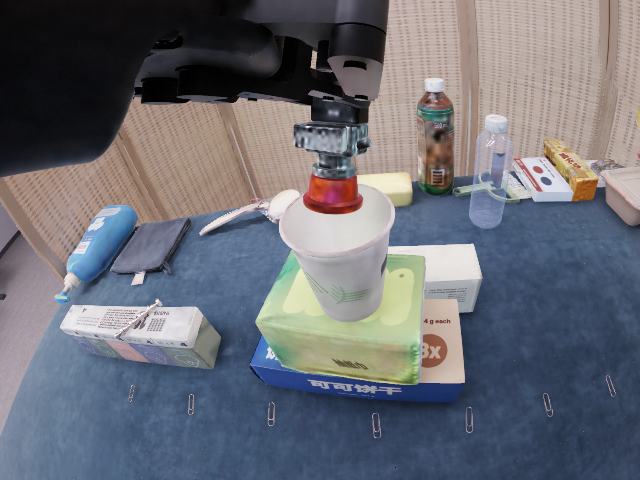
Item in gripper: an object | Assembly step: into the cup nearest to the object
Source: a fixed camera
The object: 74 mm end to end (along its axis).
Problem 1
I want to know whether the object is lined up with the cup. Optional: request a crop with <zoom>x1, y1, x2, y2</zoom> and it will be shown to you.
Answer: <zoom>210, 10, 490, 290</zoom>
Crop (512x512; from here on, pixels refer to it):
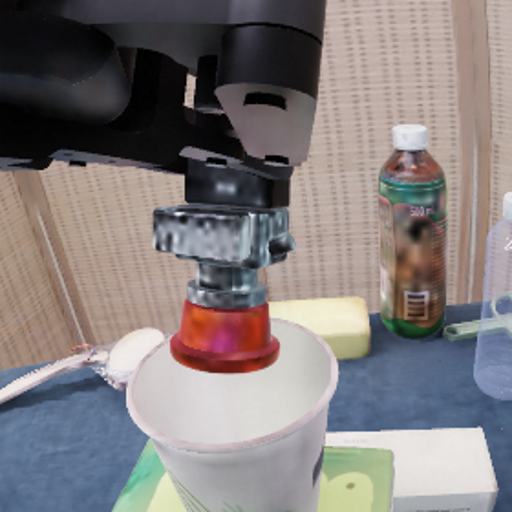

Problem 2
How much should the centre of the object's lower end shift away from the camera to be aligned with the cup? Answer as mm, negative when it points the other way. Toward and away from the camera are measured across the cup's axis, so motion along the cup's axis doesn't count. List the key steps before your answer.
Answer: Leading end at [224, 356], cup at [230, 373]
Gap along the axis ≈ 7.0 mm
Pushed straight in, it lands at [228, 372]
Its miss has a component of 1.4 px away from the camera
Scale that way ≈ 1.71 px/mm
Offset = 1.4 / 1.71 = 0.8 mm
Answer: -0.8

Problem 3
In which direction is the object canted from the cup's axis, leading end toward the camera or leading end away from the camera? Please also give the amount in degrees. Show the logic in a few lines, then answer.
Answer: If it were straight, the object would be seen about 56° from end-on
It's seen about 70° from end-on
Its back end leans 70 - 56 = 14° away from the camera, so its leading end points toward the camera
Answer: toward, 14°

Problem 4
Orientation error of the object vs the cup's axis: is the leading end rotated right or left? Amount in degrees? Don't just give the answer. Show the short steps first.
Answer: Leading end at [224, 356]
50 mm back along its center line: [229, 206]
If it were straight, that would be at [194, 218]
The difference has a component of 37.5 px right
At about 3.32 px/mm, that's 37.5 / 3.32 = 11.3 mm
Its back end leans asin(11.3 / 50) = 13° that way, so its leading end points left
Answer: left, 13°

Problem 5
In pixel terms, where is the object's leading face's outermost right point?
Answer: [278, 356]

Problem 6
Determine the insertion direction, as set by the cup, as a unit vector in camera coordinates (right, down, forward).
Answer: [0.20, 0.74, 0.64]

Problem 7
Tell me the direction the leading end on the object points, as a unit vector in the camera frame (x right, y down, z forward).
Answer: [-0.02, 0.89, 0.45]
